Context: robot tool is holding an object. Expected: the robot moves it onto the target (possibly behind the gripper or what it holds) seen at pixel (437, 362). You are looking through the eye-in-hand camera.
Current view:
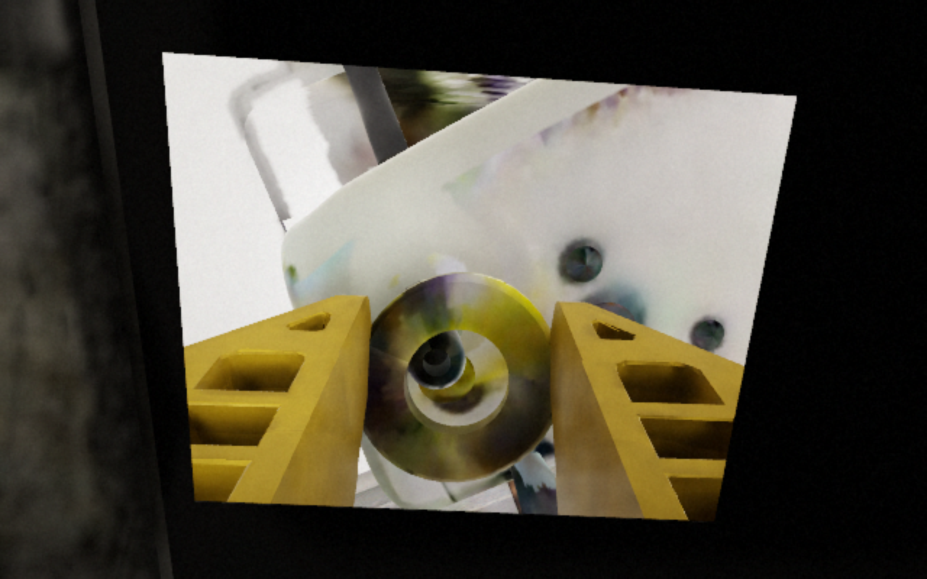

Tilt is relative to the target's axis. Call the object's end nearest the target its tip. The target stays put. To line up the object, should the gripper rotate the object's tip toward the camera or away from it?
Rotate the tip 9.4° toward the camera.
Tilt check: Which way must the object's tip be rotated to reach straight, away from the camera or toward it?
The tip must be rotated 9.4° toward the camera.
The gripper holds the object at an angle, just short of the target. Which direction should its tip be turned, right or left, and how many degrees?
Left, 4.9 degrees
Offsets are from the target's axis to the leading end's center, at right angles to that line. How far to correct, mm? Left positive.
2.6 mm
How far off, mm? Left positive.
-2.6 mm
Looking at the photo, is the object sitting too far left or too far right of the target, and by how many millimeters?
Too far right, 2.6 mm
